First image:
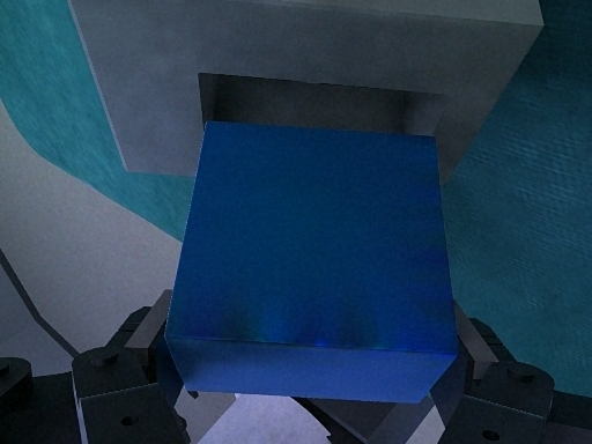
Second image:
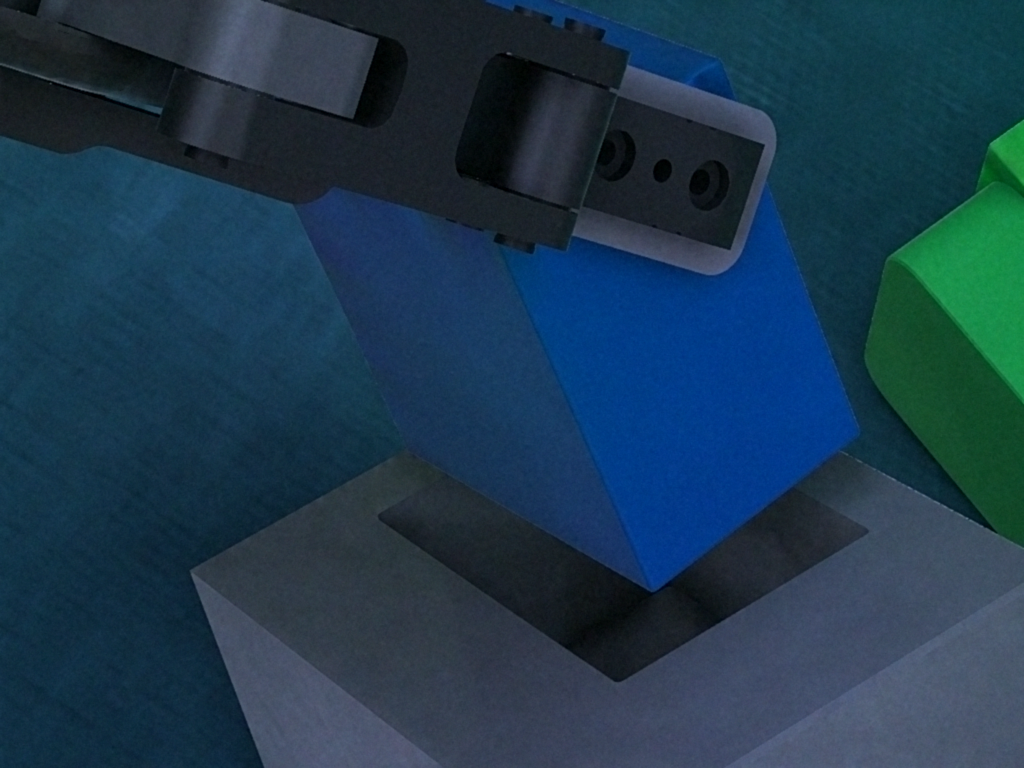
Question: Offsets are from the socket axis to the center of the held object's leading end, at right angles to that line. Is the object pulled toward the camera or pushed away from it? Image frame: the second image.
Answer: pushed
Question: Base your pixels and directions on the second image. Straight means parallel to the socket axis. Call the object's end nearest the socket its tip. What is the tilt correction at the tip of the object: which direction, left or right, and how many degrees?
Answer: Left, 5°
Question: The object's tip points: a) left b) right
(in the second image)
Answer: b
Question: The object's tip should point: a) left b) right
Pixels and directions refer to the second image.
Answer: a
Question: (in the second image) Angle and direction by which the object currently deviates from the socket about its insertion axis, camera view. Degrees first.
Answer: 2° counterclockwise
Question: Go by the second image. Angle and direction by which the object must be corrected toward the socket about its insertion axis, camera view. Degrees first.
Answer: 2° clockwise
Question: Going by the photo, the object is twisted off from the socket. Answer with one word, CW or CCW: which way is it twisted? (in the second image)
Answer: CCW
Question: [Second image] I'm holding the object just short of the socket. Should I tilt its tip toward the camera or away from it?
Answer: Toward the camera.
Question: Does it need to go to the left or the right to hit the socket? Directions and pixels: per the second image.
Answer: left
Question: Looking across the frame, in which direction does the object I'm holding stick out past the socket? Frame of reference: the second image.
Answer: To the right.
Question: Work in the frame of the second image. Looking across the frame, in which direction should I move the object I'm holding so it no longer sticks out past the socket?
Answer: To the left.
